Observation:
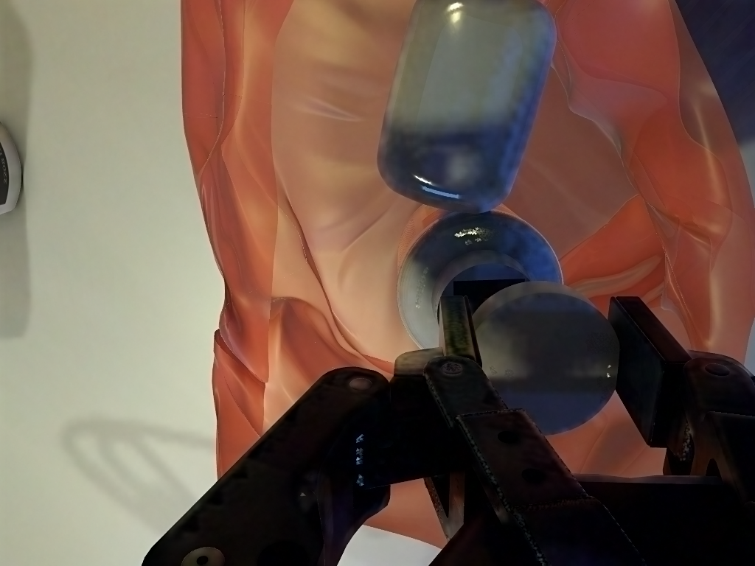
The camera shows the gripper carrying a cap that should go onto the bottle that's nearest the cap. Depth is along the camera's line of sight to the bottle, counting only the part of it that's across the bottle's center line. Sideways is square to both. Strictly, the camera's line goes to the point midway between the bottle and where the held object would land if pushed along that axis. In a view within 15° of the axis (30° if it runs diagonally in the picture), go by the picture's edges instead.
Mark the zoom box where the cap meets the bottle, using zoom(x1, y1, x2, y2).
zoom(370, 210, 630, 470)
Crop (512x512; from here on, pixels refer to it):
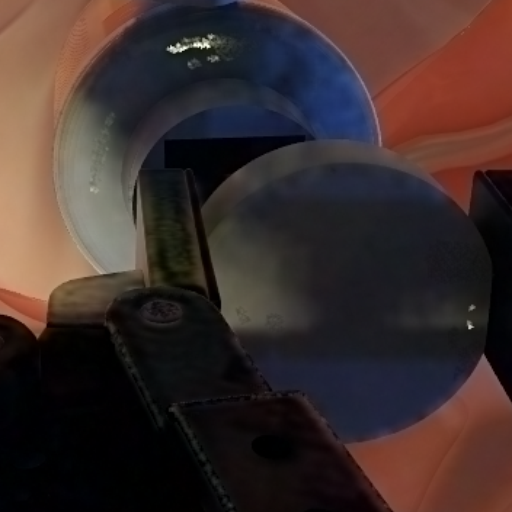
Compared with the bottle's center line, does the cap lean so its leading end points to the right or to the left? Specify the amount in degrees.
1° right
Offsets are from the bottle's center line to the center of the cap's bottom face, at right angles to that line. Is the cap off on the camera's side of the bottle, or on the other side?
the other side
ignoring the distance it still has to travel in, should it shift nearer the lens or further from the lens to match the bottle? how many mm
nearer the lens, 8.3 mm
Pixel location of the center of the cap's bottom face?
[324, 277]
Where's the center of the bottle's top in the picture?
[234, 204]
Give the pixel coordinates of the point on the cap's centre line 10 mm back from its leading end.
[339, 306]
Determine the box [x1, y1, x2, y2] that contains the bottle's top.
[131, 103, 338, 300]
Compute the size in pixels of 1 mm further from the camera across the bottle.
6.3
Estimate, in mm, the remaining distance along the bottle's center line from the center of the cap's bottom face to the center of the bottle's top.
19.9 mm
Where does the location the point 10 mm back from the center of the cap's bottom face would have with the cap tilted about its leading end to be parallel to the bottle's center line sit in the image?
[340, 304]
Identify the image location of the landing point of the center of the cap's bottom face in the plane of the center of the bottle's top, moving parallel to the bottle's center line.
[297, 231]
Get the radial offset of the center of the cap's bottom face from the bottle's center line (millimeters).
10.5
